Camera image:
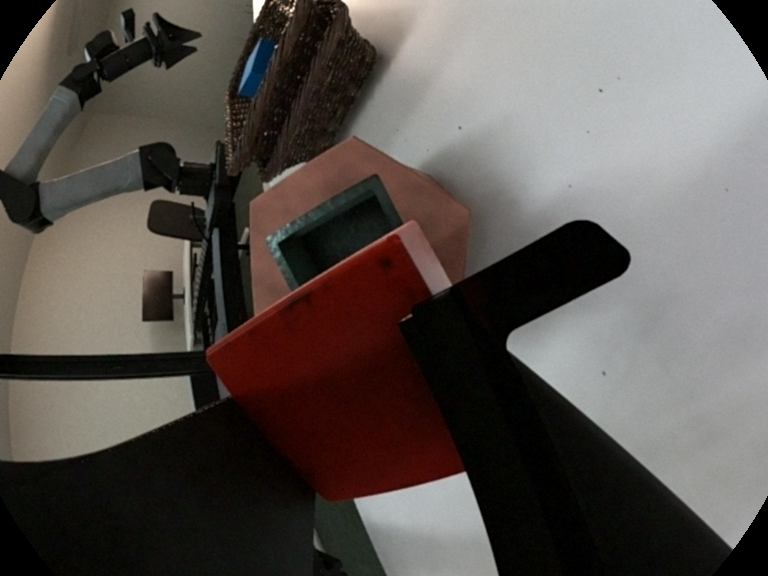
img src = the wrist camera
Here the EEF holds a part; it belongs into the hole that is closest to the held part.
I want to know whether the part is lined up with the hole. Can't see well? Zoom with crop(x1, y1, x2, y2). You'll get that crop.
crop(150, 0, 610, 460)
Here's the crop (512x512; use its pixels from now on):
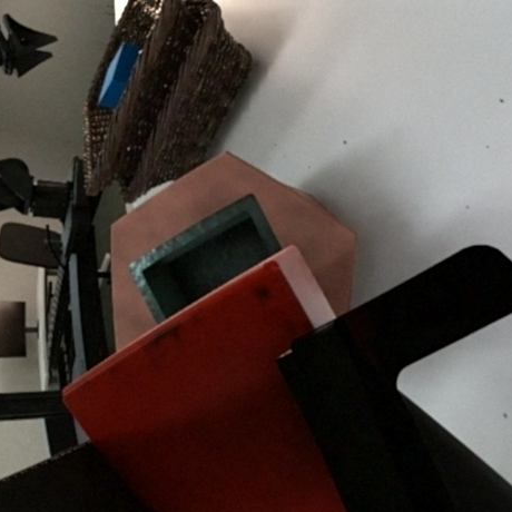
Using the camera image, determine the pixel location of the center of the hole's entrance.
(220, 299)
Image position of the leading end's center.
(264, 357)
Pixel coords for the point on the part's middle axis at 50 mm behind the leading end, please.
(221, 463)
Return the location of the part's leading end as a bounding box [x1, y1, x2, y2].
[158, 243, 373, 446]
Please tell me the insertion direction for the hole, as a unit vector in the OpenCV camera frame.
[0.15, -0.26, 0.95]
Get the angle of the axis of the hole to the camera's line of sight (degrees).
19°
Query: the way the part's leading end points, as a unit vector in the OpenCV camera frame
[0.16, -0.26, 0.95]
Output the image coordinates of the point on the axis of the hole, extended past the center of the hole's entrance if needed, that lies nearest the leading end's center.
(195, 318)
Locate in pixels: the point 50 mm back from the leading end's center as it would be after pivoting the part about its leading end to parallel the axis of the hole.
(223, 462)
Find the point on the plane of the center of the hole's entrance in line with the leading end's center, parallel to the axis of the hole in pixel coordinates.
(274, 330)
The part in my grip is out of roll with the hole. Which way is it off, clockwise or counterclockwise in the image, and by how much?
Counterclockwise, by 4°.
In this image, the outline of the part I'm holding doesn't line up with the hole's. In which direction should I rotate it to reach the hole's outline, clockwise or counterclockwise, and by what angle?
Clockwise, 4°.
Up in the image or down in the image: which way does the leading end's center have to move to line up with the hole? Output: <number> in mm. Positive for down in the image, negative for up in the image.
-12
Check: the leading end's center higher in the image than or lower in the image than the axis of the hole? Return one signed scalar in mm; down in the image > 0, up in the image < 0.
12
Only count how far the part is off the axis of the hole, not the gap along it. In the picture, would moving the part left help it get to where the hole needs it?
Yes
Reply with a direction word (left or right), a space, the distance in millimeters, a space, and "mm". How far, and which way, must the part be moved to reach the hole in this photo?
left 21 mm
